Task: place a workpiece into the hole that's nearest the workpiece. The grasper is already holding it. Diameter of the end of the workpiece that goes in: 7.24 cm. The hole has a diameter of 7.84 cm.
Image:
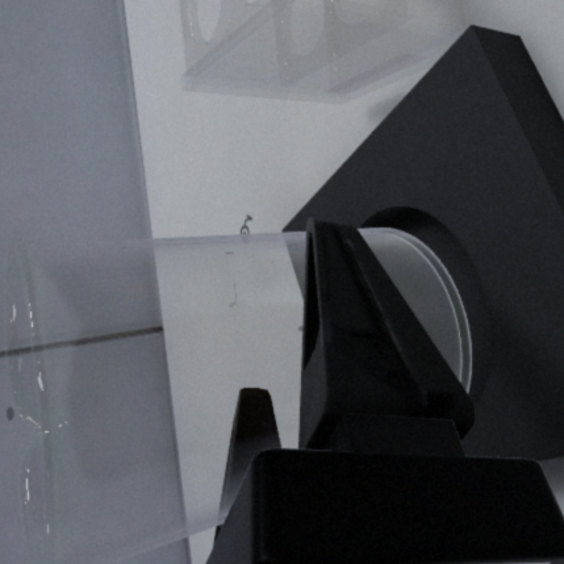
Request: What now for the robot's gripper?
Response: Move the workpiece 5 mm up in the image and 4 mm away from the camera. Then push it straight in.

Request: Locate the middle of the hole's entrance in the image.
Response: (403, 318)

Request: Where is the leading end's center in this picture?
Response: (396, 335)

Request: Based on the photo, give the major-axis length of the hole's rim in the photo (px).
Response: 230

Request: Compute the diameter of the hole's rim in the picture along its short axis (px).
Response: 148

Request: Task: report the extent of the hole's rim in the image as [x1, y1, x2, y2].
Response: [339, 206, 492, 432]

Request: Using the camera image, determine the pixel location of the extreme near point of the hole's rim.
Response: (486, 298)

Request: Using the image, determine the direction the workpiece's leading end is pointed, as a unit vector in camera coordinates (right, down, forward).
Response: [0.80, -0.05, 0.59]

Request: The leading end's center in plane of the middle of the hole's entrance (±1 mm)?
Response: no

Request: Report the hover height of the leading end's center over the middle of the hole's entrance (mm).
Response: 8

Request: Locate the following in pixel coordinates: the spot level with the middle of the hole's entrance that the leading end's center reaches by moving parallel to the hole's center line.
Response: (414, 331)

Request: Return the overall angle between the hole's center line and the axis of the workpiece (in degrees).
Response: 1.9
